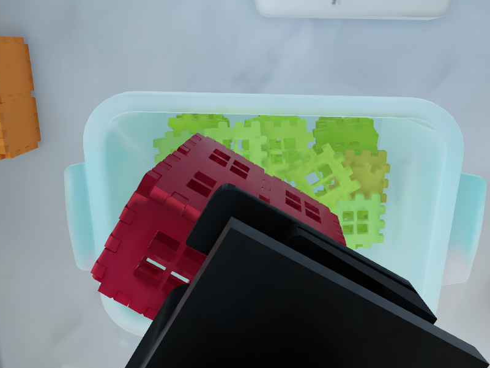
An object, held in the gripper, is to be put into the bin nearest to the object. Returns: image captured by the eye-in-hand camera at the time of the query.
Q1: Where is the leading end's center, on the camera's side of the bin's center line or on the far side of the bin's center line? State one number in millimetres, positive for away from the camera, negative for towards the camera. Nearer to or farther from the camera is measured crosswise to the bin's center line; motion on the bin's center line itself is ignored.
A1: -19.2
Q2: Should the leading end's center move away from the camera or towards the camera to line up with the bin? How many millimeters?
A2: away, 19.2 mm
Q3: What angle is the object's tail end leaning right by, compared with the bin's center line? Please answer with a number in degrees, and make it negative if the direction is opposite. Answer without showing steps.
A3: -2
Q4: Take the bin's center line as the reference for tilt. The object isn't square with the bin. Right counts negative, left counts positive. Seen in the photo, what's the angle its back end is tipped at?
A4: 2°
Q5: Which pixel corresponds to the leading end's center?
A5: (248, 205)
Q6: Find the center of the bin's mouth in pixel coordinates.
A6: (269, 232)
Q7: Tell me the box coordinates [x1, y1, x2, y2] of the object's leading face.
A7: [160, 130, 336, 273]
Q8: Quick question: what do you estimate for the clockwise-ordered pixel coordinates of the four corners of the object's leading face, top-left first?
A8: (198, 130), (336, 211), (292, 273), (160, 199)
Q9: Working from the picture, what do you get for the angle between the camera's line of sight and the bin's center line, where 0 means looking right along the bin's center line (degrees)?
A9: 26°
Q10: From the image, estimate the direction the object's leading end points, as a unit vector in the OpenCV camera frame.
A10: [0.06, -0.27, 0.96]
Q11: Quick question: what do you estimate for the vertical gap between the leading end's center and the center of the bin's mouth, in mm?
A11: 4.3 mm
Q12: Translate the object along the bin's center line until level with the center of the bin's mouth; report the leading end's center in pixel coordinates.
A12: (248, 202)
